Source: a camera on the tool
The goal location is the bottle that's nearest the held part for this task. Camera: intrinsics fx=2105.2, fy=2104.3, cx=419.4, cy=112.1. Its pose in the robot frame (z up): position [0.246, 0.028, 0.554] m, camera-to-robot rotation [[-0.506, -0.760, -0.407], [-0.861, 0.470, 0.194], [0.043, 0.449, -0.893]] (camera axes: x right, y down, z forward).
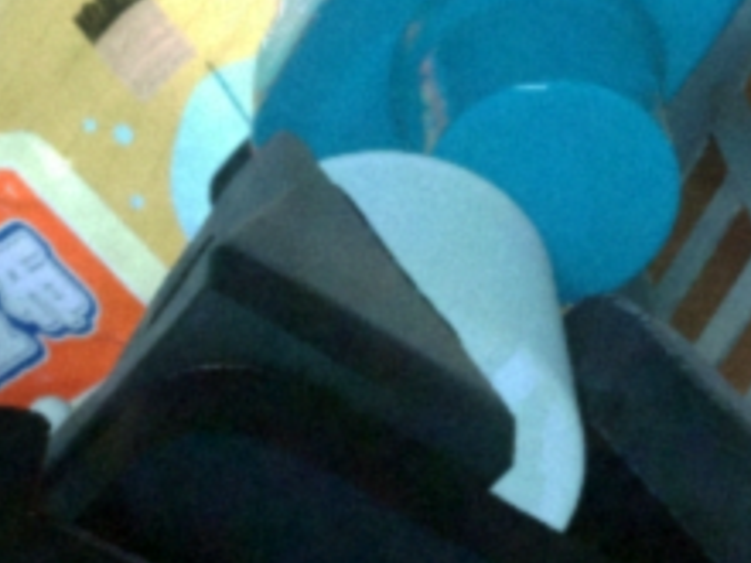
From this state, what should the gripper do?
Swing the held part's back end 4 degrees toward the camera, pivoting on its leading end. Shift the held part 18 mm right and 2 mm toward the camera. Then push it straight on.

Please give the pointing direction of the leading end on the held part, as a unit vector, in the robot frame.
[0.06, -0.04, -1.00]

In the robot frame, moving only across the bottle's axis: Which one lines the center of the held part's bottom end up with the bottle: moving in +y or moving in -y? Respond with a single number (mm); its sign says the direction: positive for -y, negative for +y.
17

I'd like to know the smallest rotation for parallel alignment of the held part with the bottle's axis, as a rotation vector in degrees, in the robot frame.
[2, 3, 0]
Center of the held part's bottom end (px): (379, 295)
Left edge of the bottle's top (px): (421, 217)
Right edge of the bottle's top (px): (682, 185)
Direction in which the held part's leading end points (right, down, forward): [-0.04, -0.51, 0.86]
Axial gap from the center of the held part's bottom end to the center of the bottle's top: 11 mm
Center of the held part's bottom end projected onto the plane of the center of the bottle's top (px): (376, 239)
